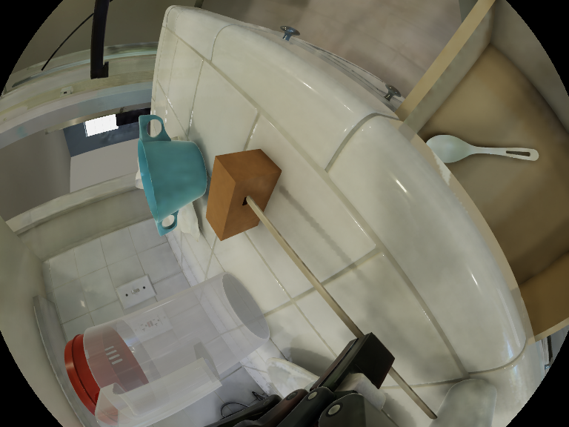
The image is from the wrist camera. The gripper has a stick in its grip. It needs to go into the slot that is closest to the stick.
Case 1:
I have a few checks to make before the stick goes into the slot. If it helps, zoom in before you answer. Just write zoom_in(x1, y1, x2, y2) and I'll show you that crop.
zoom_in(210, 150, 310, 250)
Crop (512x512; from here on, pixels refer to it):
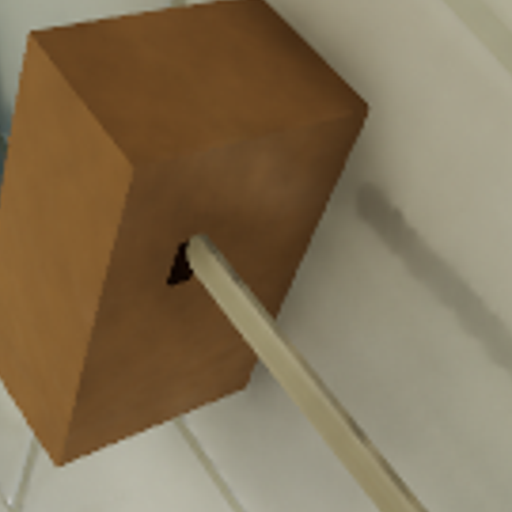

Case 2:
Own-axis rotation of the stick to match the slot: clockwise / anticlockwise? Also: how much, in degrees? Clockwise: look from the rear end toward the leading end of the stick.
Hard to tell from this view: somewhere between 11° clockwise and 26° anticlockwise. I'd look again from closer, or from another side.

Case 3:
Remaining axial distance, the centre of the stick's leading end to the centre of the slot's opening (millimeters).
3 mm

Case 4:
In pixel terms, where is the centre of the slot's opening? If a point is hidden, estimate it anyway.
[185, 262]

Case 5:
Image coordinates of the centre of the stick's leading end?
[192, 244]

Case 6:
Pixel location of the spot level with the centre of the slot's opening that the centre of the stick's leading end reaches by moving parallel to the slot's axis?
[178, 225]

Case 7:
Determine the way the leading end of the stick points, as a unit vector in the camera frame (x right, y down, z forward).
[-0.60, -0.71, 0.36]

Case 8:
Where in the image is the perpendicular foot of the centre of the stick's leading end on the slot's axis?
[199, 280]

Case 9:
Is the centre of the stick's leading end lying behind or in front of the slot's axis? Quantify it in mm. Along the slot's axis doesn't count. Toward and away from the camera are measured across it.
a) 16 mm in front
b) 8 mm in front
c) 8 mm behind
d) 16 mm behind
b

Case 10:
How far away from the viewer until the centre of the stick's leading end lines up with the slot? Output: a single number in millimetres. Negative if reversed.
+8

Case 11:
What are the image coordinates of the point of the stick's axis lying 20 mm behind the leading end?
[291, 370]

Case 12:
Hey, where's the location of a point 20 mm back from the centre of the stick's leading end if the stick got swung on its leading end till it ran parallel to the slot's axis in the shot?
[293, 370]

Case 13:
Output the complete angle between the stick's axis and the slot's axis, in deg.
1
